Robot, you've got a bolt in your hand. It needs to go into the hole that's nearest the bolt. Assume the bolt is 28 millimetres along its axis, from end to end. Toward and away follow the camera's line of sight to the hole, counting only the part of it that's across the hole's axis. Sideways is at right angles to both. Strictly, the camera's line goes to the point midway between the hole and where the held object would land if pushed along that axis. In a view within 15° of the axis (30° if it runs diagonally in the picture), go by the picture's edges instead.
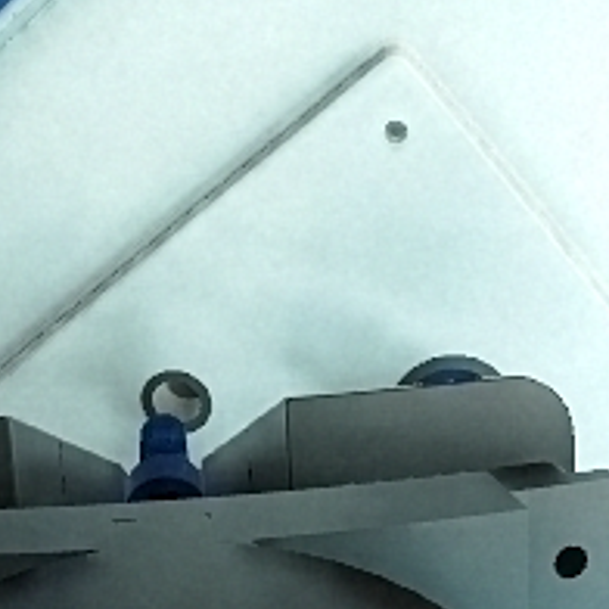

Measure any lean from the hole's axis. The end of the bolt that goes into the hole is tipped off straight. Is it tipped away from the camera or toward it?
away

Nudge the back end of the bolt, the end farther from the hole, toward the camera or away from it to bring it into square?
Away from it

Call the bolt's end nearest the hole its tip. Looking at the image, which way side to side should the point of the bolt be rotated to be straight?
Right

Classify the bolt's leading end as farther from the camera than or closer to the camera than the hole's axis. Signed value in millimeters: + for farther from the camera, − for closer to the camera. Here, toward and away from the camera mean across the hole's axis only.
+2.8

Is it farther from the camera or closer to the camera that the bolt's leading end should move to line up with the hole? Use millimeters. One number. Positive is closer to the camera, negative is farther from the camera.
+2.8
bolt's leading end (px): (163, 434)
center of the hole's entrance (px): (176, 402)
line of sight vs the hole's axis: 30°
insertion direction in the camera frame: [0.17, -0.29, 0.94]
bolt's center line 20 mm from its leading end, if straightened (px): (137, 495)
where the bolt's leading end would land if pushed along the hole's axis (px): (171, 415)
